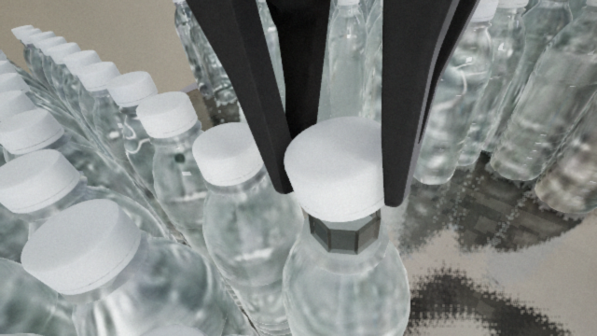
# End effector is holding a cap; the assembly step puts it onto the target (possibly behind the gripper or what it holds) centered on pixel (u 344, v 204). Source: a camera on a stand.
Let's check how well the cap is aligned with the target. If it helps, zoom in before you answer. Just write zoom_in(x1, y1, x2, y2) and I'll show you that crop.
zoom_in(250, 110, 420, 280)
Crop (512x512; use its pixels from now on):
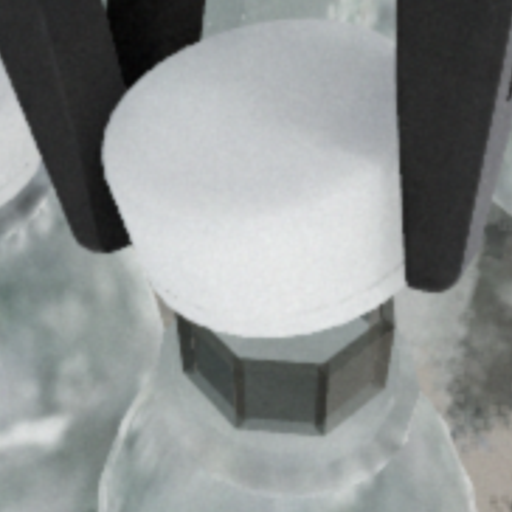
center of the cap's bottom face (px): (283, 219)
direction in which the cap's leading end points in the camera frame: [0.29, 0.73, 0.62]
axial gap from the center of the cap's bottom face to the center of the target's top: 8.8 mm
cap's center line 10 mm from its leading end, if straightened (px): (284, 139)
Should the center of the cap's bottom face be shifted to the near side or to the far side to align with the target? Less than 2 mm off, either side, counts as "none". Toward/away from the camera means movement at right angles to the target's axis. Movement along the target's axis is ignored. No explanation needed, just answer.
none
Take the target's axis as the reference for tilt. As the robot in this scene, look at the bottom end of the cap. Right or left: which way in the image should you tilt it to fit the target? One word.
left
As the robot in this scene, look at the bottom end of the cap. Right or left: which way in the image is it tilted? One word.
right
